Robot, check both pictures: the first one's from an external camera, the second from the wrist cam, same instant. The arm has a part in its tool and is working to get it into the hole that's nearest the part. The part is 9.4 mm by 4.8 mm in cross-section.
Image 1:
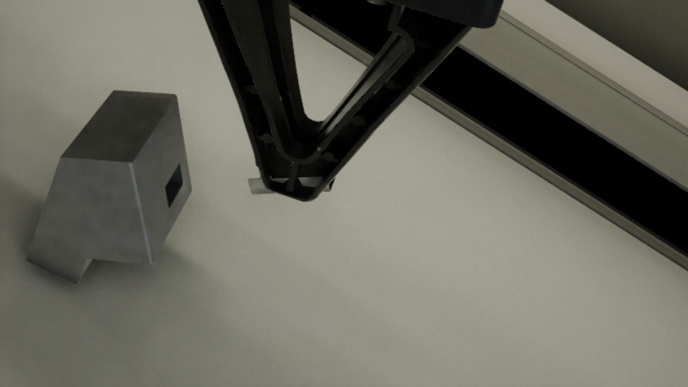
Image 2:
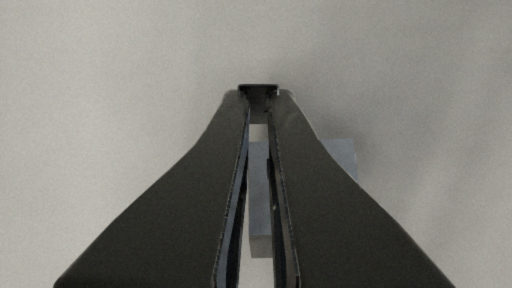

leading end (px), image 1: (254, 177)
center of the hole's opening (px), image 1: (174, 185)
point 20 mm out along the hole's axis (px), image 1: (249, 191)
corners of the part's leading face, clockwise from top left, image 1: (257, 160), (261, 175), (251, 195), (247, 179)
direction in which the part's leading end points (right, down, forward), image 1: [-0.97, 0.03, 0.25]
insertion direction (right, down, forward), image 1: [-0.98, -0.08, 0.16]
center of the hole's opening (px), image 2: (285, 167)
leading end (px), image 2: (259, 131)
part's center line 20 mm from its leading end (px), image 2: (258, 95)
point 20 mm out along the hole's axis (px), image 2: (286, 130)
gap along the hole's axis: 19.6 mm
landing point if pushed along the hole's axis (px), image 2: (261, 167)
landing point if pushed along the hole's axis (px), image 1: (183, 172)
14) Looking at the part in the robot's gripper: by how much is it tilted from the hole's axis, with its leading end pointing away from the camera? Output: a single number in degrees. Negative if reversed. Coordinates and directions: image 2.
8
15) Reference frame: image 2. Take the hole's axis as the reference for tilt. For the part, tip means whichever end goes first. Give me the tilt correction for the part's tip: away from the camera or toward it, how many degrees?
Toward the camera, 8°
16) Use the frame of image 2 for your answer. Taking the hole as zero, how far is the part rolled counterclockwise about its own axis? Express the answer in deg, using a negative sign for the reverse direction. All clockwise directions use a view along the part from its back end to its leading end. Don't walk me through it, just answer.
-2
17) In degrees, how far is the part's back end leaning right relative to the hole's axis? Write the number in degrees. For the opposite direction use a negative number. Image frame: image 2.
1
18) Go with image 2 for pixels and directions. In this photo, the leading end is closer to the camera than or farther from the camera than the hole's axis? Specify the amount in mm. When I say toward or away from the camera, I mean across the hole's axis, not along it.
farther, 0.3 mm
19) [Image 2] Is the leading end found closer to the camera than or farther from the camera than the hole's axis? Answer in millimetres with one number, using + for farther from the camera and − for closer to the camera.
0.3
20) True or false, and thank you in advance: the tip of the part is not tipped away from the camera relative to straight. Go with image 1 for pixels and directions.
False
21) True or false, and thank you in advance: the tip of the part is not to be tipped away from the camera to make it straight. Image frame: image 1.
True
